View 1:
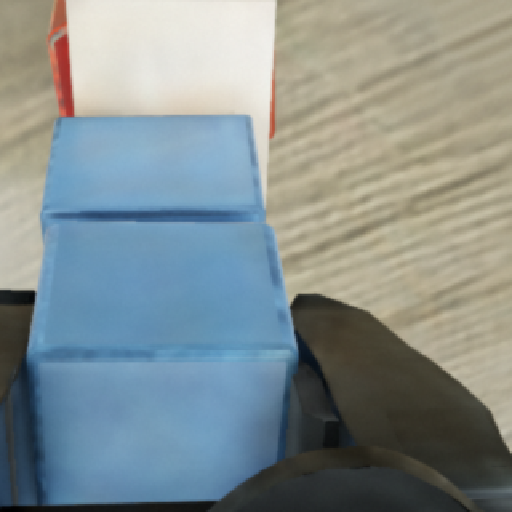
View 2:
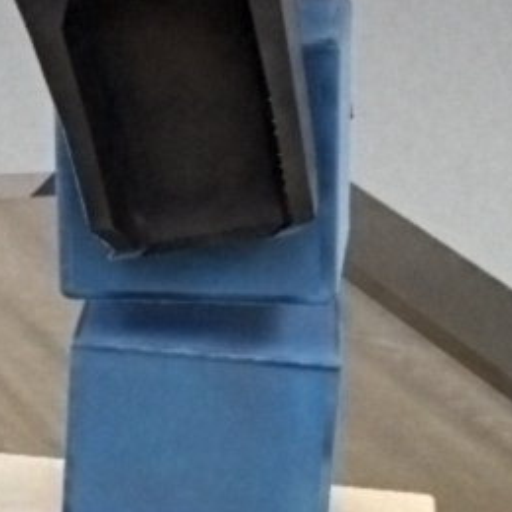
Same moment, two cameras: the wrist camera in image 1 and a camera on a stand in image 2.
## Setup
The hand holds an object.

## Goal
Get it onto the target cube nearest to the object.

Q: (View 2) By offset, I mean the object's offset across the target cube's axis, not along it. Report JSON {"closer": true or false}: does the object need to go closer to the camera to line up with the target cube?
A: {"closer": true}

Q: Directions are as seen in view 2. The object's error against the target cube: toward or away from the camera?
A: Away

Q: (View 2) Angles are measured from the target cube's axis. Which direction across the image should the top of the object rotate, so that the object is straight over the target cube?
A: Right

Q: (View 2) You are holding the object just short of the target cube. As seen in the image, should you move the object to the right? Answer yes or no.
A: Yes

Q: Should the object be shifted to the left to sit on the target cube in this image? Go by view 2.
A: No

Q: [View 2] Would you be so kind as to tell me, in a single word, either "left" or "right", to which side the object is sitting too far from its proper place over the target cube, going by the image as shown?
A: left
